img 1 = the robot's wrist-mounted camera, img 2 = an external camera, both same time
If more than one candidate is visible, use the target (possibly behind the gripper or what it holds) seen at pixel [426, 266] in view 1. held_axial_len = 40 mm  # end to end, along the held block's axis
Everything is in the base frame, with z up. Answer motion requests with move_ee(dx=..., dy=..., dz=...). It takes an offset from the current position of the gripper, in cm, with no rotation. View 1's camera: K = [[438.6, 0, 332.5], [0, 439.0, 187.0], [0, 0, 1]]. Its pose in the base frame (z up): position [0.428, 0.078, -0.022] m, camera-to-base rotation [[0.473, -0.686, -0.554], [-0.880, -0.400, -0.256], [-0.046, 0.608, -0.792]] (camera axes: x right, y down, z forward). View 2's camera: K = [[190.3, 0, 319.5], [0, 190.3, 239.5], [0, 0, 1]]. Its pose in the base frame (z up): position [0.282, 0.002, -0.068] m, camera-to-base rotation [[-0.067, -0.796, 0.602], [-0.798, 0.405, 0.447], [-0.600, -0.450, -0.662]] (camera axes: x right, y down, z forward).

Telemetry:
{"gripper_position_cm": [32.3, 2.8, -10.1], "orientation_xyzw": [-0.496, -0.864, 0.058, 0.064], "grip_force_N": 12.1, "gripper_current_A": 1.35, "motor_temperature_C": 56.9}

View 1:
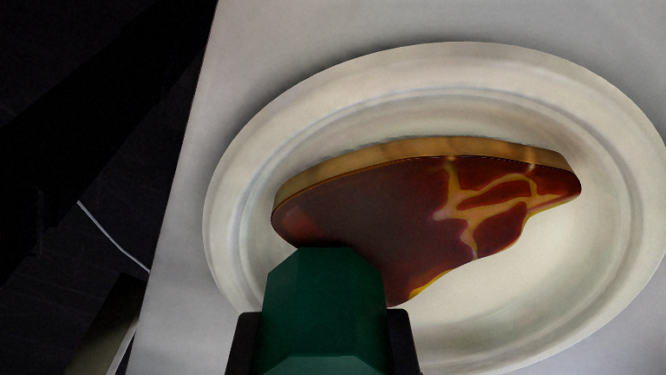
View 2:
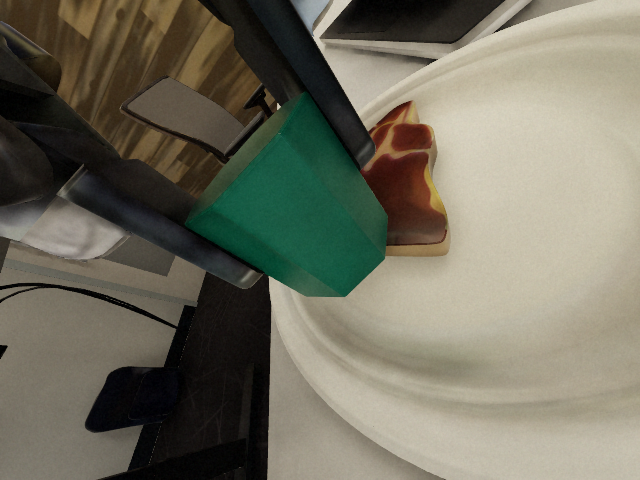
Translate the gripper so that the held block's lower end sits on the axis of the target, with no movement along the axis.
move_ee(dx=2.1, dy=-2.7, dz=0.0)
